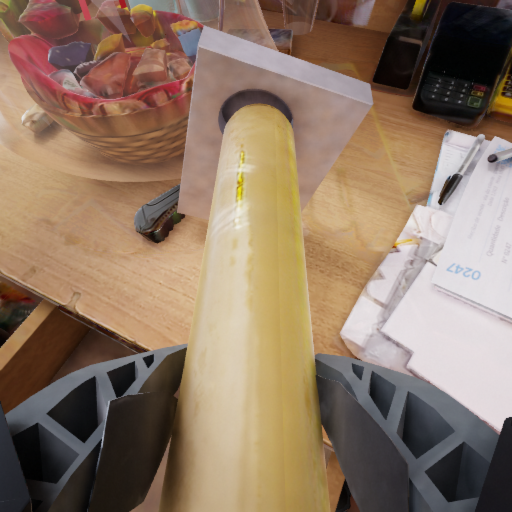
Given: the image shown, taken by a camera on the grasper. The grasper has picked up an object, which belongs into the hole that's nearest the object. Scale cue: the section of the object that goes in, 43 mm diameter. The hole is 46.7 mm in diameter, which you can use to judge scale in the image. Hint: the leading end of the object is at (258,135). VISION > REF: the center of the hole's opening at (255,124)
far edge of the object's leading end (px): (255,163)
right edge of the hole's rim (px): (292,129)
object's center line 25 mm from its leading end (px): (257,159)
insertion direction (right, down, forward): [0.08, -0.85, 0.52]
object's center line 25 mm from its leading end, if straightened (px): (255,164)
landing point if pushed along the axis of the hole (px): (259,129)

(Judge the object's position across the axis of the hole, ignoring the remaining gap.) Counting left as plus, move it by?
3 mm

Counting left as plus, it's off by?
-3 mm

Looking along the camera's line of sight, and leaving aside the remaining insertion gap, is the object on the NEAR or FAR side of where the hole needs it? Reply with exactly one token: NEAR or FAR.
FAR

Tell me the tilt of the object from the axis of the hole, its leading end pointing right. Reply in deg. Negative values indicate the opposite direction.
-2

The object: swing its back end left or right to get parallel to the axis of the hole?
left

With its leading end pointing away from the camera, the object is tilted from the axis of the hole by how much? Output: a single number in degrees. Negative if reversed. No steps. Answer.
9
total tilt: 9 degrees
